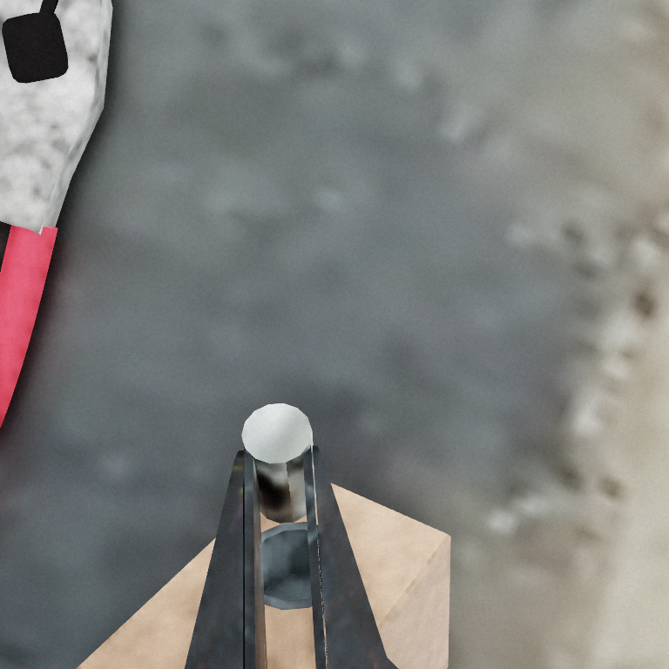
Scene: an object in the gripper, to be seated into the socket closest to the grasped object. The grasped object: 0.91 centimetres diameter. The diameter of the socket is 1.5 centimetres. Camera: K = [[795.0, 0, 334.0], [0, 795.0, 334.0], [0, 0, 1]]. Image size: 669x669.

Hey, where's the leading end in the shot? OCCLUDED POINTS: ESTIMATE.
(285, 495)

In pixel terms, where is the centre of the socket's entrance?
(294, 563)

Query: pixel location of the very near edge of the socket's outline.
(299, 600)

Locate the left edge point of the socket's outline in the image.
(248, 570)

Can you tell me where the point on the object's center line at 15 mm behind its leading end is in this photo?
(278, 443)

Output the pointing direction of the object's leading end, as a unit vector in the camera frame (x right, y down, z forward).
[0.02, 0.62, 0.79]

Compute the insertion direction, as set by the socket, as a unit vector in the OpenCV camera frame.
[0.06, 0.85, 0.53]

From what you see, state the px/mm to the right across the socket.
6.2

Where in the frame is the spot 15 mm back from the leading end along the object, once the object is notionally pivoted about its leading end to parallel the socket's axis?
(275, 414)

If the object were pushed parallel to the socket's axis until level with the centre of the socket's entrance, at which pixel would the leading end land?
(295, 573)

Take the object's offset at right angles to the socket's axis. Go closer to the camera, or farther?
Farther.

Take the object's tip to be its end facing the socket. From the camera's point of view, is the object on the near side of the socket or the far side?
The near side.

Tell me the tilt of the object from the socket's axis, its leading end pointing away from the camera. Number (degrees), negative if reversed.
+20

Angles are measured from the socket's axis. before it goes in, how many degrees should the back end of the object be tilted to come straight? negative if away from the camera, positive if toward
-20°

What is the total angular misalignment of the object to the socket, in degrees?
20 deg
